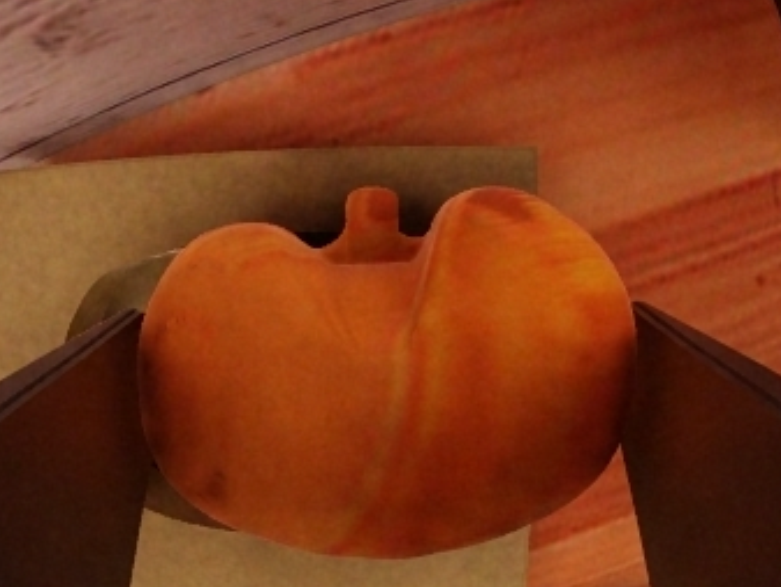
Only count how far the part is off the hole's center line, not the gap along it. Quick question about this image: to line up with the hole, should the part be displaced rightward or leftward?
It should be displaced leftward.
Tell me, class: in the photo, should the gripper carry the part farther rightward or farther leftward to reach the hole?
It should carry it farther leftward.
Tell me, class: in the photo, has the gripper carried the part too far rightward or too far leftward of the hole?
It has carried it too far rightward.
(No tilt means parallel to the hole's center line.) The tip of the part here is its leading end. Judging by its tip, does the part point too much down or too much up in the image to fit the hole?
up
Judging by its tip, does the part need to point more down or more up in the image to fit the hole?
down
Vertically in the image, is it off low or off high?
High
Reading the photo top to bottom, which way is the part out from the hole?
Toward the top
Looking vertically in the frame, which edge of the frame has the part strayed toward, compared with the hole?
The top edge
